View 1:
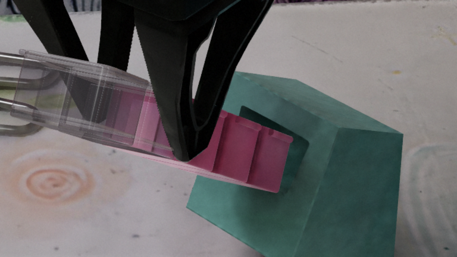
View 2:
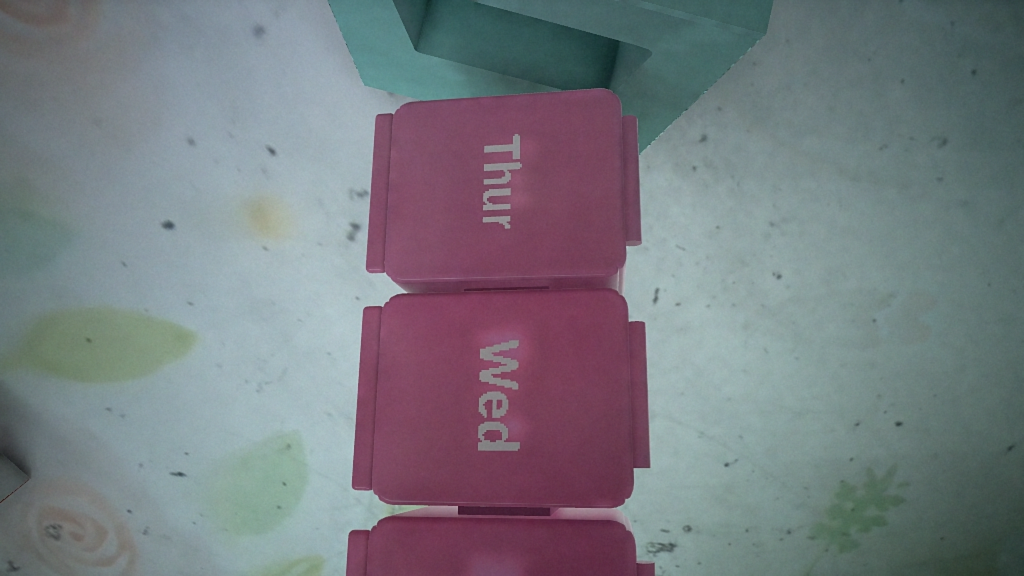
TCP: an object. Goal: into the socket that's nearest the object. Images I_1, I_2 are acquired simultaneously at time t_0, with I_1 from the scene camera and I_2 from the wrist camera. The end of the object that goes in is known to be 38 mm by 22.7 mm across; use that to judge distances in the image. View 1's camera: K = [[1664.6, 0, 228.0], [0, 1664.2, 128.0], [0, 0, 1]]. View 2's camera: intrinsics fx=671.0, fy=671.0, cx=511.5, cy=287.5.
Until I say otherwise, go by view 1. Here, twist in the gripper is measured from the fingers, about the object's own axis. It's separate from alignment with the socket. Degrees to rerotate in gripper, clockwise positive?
+9°
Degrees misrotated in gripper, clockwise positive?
-9°
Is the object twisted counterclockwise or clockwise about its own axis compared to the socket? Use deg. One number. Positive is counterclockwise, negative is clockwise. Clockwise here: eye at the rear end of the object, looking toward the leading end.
14
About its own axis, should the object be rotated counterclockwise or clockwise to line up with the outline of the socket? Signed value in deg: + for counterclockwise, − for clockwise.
-14
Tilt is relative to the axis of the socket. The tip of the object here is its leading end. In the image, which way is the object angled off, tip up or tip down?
Tip down
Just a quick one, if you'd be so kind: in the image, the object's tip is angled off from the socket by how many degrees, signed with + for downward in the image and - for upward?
+7°
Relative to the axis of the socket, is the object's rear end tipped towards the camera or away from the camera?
towards
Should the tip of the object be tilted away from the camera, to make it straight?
No
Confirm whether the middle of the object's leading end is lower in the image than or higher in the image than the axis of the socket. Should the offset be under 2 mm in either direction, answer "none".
lower
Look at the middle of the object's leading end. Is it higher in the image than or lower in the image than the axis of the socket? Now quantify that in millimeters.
4 mm lower
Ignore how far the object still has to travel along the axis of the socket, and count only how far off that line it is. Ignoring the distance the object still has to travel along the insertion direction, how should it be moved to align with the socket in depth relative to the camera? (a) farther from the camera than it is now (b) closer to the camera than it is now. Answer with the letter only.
a
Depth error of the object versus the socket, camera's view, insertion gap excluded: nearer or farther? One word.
nearer
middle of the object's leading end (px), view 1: [249, 157]
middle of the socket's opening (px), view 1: [265, 149]
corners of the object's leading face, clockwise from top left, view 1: [220, 122], [293, 137], [279, 193], [206, 177]
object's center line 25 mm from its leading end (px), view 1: [221, 147]
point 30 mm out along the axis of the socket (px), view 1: [215, 145]
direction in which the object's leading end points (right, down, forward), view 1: [0.43, 0.16, 0.89]
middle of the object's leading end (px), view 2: [514, 129]
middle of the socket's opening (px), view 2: [514, 48]
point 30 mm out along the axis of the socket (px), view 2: [469, 234]
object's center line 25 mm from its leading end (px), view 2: [513, 281]
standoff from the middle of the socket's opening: 12 mm
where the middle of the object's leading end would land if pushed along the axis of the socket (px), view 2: [531, 60]
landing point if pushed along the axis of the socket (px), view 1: [268, 159]
